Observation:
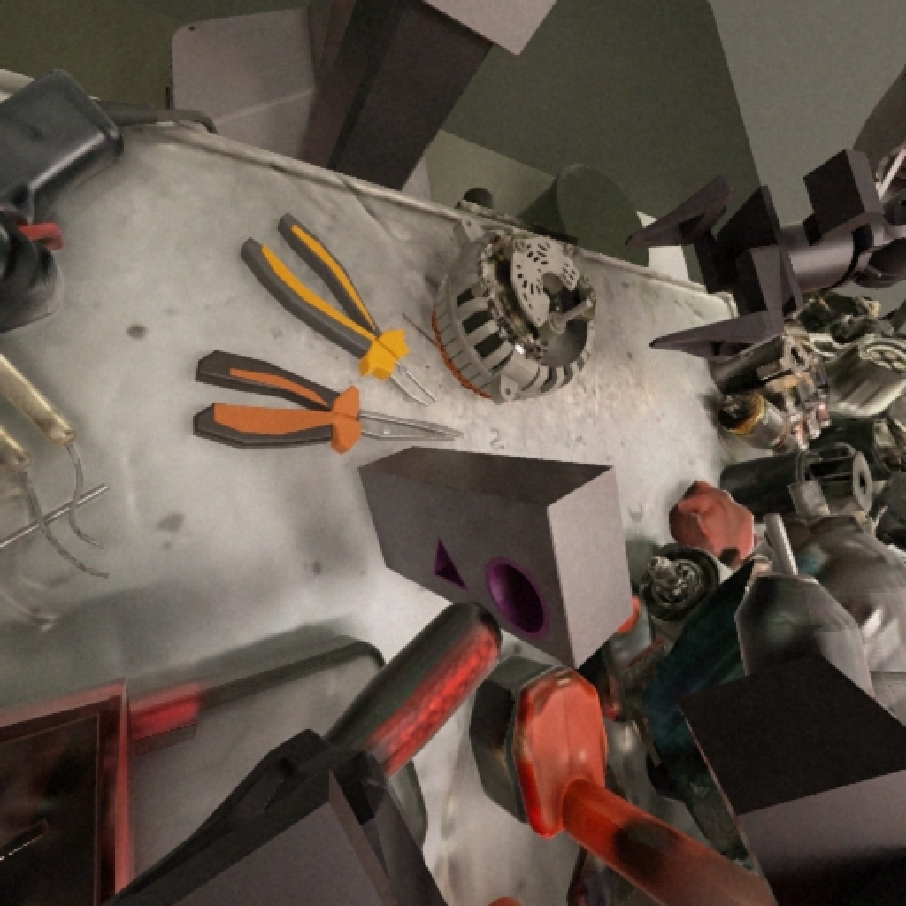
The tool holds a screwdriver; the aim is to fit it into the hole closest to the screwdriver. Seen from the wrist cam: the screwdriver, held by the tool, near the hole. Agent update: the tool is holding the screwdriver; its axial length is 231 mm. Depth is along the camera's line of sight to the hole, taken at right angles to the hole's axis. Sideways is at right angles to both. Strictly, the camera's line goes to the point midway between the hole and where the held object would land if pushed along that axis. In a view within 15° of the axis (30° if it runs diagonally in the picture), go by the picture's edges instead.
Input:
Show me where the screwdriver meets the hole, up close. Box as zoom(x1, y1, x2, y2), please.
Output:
zoom(260, 460, 570, 770)
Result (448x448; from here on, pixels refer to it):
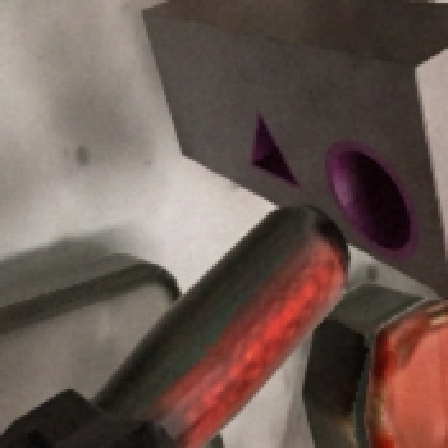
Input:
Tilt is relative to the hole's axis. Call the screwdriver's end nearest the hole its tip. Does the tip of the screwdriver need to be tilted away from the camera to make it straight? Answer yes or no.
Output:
no
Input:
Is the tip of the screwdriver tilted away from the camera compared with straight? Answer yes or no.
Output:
yes
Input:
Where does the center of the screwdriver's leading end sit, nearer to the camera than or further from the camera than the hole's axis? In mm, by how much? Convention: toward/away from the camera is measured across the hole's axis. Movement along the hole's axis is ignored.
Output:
Nearer, 3.0 mm
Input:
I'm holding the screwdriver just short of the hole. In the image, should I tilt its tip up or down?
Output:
Down
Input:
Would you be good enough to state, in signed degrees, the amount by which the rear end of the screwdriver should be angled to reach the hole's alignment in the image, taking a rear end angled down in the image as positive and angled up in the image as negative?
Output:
-10.1°
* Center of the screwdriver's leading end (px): (322, 233)
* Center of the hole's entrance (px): (370, 199)
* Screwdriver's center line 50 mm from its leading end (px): (198, 373)
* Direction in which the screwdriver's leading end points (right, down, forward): [0.64, -0.43, 0.64]
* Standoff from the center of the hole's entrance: 21.7 mm
